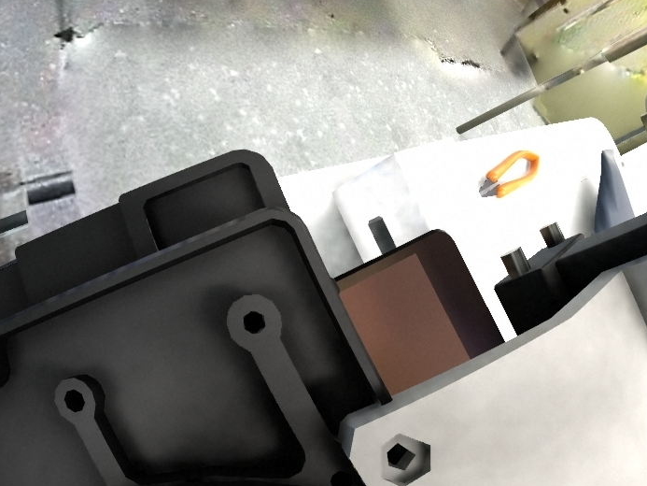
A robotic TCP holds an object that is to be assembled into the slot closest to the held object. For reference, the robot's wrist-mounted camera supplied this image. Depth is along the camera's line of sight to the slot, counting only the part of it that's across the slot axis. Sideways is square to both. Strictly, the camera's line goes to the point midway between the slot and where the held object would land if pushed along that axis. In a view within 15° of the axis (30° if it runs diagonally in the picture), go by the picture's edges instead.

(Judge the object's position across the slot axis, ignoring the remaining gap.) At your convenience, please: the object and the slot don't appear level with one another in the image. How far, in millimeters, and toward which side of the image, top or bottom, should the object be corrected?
Toward the top, 23.8 mm
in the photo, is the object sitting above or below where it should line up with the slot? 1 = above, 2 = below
2
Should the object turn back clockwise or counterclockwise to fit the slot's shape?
clockwise
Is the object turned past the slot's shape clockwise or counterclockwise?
counterclockwise
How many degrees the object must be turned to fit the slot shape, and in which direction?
2° clockwise
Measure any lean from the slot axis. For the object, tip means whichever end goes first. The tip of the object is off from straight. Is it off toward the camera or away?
toward
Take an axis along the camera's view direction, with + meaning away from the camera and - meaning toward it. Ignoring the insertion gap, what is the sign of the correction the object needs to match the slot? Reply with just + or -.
+
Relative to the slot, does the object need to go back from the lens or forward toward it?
Back from the lens, 29.9 mm.
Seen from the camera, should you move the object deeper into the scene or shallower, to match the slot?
Deeper
